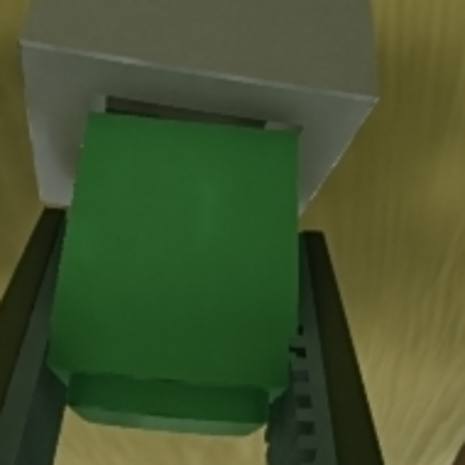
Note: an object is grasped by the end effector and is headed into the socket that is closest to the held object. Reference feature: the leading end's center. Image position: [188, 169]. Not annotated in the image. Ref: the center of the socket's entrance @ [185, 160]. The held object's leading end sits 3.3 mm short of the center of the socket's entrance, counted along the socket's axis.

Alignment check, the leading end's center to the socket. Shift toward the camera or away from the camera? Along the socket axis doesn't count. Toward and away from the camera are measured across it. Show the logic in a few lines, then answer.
Leading end at [188, 169], socket at [185, 160]
Gap along the axis ≈ 3.3 mm
Pushed straight in, it lands at [190, 152]
Its miss has a component of 8.5 px toward the camera
Scale that way ≈ 2.7 px/mm
Offset = 8.5 / 2.7 = 3.1 mm
Answer: Away
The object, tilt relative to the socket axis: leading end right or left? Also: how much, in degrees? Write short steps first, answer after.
Leading end at [188, 169]
30 mm back along its center line: [173, 341]
If it were straight, that would be at [170, 340]
The difference has a component of 2.5 px right
At about 6.64 px/mm, that's 2.5 / 6.64 = 0.4 mm
Its back end leans asin(0.4 / 30) = 1° that way, so its leading end points left
Answer: 1° left
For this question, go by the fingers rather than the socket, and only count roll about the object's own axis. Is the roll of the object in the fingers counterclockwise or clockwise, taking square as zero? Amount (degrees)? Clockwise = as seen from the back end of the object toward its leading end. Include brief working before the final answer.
Across its leading end, its midline runs from [96, 159] to [281, 177]
Square in the fingers, that would run from [96, 159] to [281, 177]
So it's rolled about 0°
Answer: 0°
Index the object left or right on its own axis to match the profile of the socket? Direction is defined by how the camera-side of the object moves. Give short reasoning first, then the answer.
Across its leading end, its midline runs from [96, 159] to [281, 177]
Matched to the socket, that would run from [95, 155] to [280, 180]
So it's rolled about 5° left
Answer: Right
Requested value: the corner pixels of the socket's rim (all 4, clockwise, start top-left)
[90, 92], [304, 126], [258, 210], [90, 185]
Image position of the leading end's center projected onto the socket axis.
[183, 176]
